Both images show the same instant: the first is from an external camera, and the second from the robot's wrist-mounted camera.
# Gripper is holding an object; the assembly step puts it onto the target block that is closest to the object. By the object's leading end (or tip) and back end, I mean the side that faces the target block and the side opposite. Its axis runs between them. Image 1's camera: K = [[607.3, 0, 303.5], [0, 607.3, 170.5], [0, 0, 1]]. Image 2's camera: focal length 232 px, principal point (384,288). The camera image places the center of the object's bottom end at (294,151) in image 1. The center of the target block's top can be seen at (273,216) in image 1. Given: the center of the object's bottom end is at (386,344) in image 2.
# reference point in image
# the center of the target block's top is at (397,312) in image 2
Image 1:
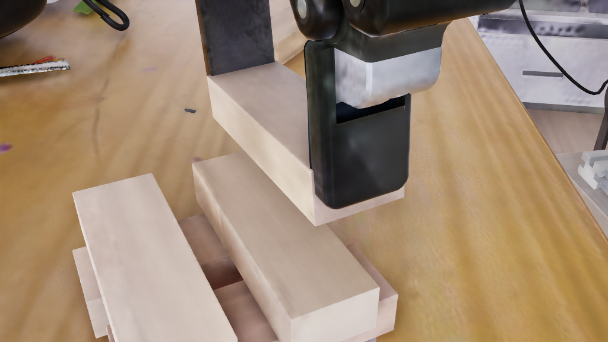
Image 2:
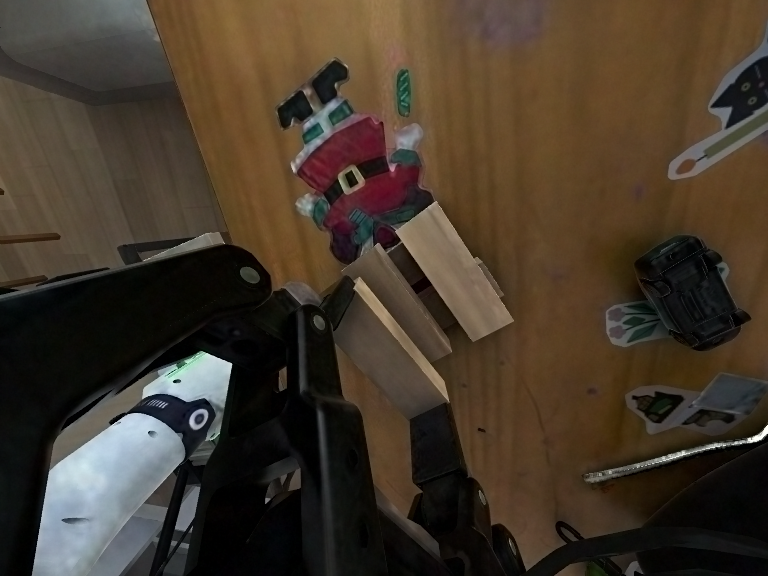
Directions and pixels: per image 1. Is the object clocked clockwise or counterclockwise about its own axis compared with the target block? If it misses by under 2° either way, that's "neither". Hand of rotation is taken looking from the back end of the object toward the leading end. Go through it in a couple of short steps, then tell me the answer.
Across its leading end, its midline runs from (255,162) to (332,141)
Matched to the target block, that would run from (255,162) to (332,140)
So it's rolled about 0°
=> neither
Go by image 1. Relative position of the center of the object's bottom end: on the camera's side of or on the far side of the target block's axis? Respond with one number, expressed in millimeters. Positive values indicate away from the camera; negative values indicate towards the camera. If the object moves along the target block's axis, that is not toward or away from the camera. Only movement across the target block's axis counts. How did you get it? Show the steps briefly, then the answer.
Image 1: leading end at (294,151), target block at (273,216)
Image 2: leading end at (386,344), target block at (397,312)
Let g be the gap along the axis, d the offset away from image 1's camera, and s the offset to the right in image 1
s ≈ 6.5 mm
In image 1 it looks 18.3 mm out along the axis: 0.79 g + 0.61 d - 0.01 s = 18.3
In image 2 it looks 17.3 mm out along the axis: 0.42 g + 0.84 d + 0.36 s = 17.3
Solving: g = 15.5 mm, d = 10.1 mm
=> 10.1
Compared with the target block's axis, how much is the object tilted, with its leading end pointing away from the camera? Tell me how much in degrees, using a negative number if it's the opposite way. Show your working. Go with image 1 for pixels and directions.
Leading end at (294,151)
10 mm back along its center line: (291,119)
If it were straight, that would be at (294,120)
The difference has a component of 1.5 px away from the camera
At about 1.73 px/mm, that's 1.5 / 1.73 = 0.9 mm
Its back end leans asin(0.9 / 10) = 5° that way, so its leading end points towards the camera
=> -5
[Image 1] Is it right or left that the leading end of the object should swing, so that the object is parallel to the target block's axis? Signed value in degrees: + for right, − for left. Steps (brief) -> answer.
Leading end at (294,151)
10 mm back along its center line: (291,119)
If it were straight, that would be at (294,120)
The difference has a component of 2.5 px left
At about 3.6 px/mm, that's 2.5 / 3.6 = 0.7 mm
Its back end leans asin(0.7 / 10) = 4° that way, so its leading end points right
=> -4
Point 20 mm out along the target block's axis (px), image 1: (271,157)
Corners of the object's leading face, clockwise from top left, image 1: (212,117), (280,100), (405,197), (315,227)
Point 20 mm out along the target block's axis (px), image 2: (393,329)
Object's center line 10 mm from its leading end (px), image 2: (385,356)
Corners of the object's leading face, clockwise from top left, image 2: (321,303), (359,276), (444,381), (407,399)
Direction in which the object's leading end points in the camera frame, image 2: [0.06, -0.37, 0.93]
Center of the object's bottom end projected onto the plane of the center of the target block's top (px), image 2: (389,330)
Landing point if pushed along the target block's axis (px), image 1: (294,195)
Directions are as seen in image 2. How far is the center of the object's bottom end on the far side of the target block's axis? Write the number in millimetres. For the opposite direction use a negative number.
12.0
